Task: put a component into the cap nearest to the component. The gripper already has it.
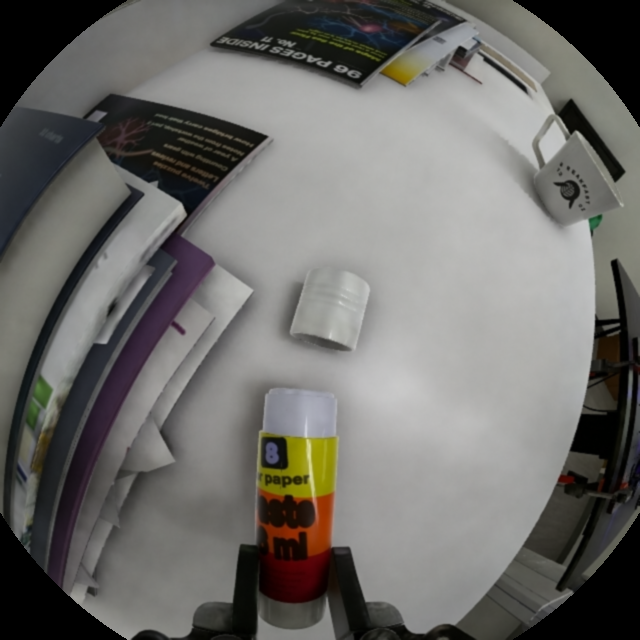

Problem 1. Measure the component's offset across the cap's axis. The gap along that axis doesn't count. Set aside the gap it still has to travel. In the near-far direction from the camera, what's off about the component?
It's too near the camera.
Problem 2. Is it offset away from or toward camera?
Toward
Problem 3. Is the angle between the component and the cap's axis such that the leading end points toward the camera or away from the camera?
Away
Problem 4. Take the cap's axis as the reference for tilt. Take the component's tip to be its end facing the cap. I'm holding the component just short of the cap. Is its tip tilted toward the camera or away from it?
Away from the camera.
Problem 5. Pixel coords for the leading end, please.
[301, 392]
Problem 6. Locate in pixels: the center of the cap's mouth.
[321, 342]
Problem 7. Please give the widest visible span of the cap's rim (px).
63 px
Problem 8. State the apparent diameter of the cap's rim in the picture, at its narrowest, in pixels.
9 px
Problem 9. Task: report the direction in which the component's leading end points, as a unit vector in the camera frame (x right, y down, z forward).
[0.05, -0.93, 0.36]
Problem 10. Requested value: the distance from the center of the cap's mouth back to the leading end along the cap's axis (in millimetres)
22 mm
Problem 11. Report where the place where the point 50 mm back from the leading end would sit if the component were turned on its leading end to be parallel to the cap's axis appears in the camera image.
[269, 505]
